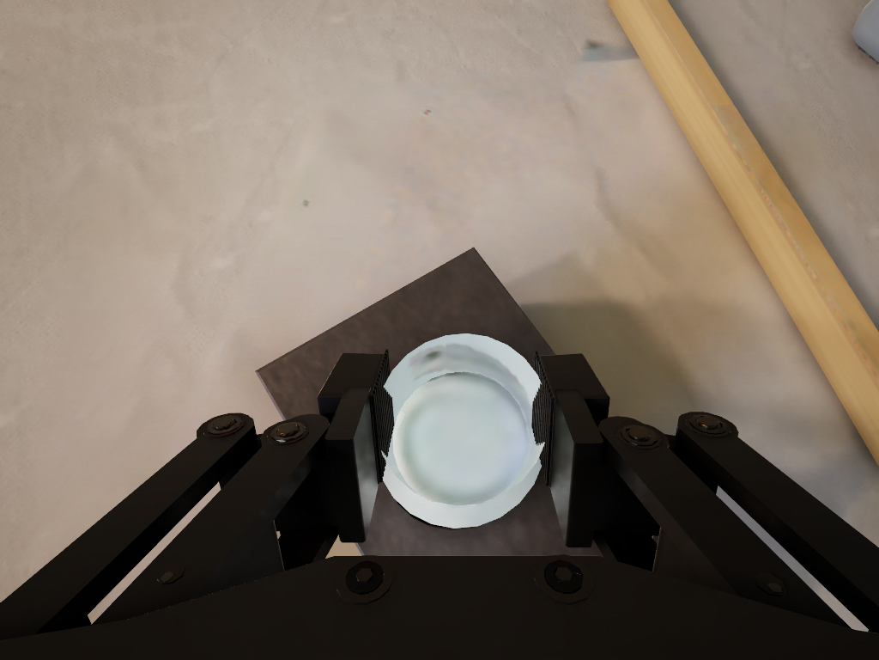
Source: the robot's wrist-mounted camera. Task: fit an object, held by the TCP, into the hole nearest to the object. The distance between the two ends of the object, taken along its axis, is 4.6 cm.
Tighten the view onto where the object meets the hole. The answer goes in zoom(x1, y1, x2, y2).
zoom(290, 320, 570, 600)
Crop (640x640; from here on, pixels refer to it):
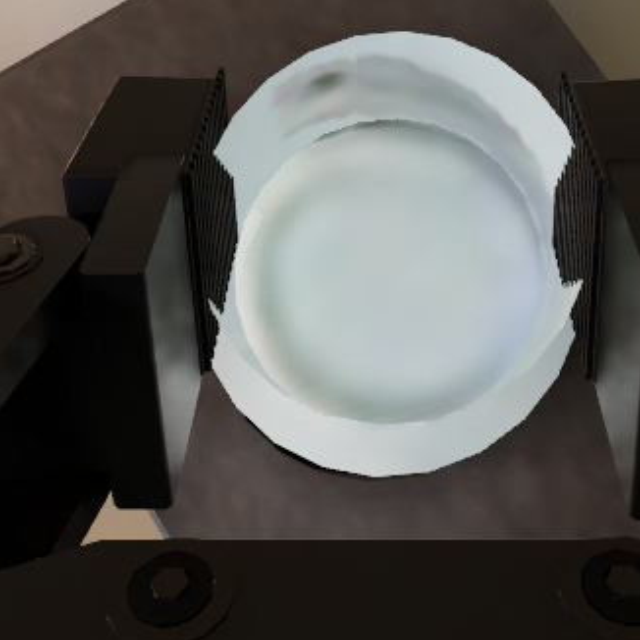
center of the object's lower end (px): (385, 294)
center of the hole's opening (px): (380, 297)
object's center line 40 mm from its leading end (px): (386, 235)
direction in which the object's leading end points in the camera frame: [0.04, 0.34, 0.94]
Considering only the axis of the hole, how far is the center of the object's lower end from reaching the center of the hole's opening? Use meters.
Unclear from nearly end-on: about 0.0000 to 0.0080 m. A look from the side would help.
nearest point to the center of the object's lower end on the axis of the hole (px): (382, 294)
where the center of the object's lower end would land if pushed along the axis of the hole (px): (382, 296)
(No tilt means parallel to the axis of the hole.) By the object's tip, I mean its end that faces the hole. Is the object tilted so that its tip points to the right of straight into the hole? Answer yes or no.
yes
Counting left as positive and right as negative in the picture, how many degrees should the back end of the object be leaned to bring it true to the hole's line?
-8°
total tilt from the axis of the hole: 8 degrees
